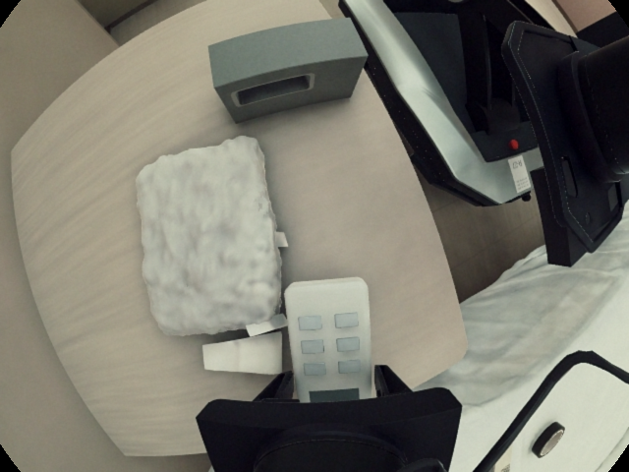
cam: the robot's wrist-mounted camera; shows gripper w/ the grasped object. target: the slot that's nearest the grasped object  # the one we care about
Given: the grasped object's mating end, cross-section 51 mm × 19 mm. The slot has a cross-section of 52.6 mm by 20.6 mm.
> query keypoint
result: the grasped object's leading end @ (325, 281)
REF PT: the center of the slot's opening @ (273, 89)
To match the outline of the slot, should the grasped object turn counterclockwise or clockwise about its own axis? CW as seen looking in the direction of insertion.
clockwise
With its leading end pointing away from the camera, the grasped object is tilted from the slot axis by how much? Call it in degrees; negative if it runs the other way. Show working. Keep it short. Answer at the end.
If it were straight, the grasped object would be seen about 103° from end-on
It's seen about 99° from end-on
Its rear end leans 103 - 99 = 4° towards the camera, so its leading end points away from the camera
Final answer: 4
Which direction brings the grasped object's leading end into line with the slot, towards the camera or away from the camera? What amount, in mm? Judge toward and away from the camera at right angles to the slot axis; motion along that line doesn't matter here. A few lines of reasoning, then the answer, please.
Leading end at (325, 281), slot at (273, 89)
Gap along the axis ≈ 135.6 mm
Pushed straight in, it lands at (273, 85)
Its miss has a component of 4.5 px towards the camera
Scale that way ≈ 0.71 px/mm
Offset = 4.5 / 0.71 = 6.3 mm
Final answer: away, 6.3 mm
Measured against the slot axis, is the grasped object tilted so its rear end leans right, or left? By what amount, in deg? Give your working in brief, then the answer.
Leading end at (325, 281)
50 mm back along its center line: (331, 354)
If it were straight, that would be at (343, 349)
The difference has a component of 12.9 px left
At about 1.5 px/mm, that's 12.9 / 1.5 = 8.6 mm
Its rear end leans asin(8.6 / 50) = 10° that way, so its leading end points right
Final answer: left, 10°
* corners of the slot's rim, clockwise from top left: (234, 92), (310, 74), (309, 88), (240, 105)
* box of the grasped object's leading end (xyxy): [286, 275, 364, 286]
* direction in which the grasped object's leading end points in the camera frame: [-0.09, -1.00, 0.02]
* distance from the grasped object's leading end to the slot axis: 6.3 mm
